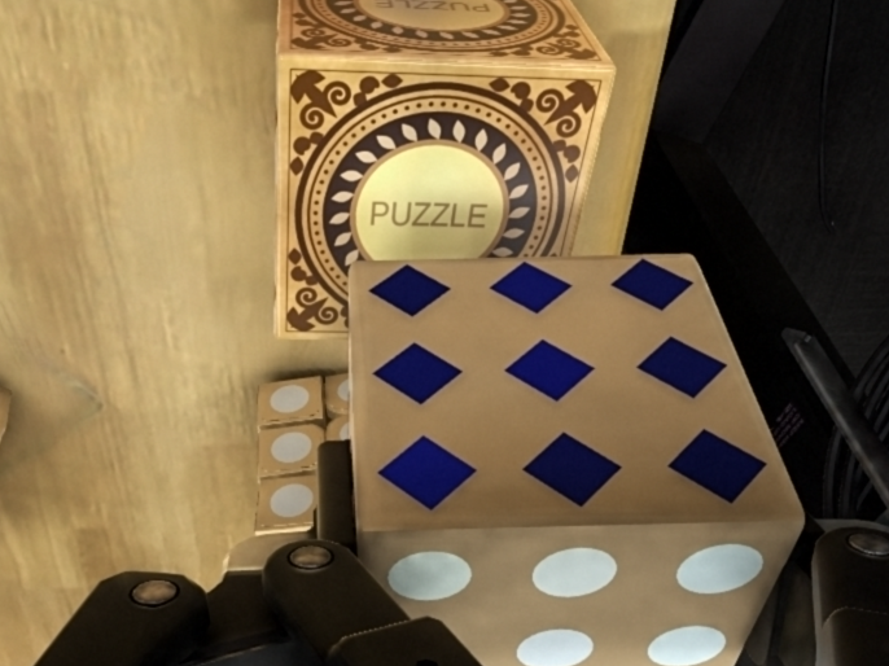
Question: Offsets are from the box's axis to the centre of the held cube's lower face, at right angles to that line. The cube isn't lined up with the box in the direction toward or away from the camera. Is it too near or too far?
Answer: Too far
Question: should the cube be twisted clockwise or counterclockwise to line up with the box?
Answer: clockwise
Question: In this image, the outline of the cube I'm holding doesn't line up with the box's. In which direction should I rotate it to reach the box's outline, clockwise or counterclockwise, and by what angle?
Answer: Clockwise, 4°.
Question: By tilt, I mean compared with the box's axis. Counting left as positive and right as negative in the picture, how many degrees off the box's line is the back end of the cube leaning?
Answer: 2°
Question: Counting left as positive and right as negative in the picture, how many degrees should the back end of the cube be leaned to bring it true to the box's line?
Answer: -2°
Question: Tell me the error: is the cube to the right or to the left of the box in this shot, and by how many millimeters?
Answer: To the right, 6.4 millimeters
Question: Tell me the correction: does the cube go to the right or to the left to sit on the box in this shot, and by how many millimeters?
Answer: To the left, 6.4 millimeters
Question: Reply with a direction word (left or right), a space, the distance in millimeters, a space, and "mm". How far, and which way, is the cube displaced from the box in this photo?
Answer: right 6.4 mm
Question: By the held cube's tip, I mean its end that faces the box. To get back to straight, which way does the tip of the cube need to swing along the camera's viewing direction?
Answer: Away from the camera
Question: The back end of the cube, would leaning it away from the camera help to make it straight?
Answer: No
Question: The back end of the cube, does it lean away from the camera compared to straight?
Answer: Yes
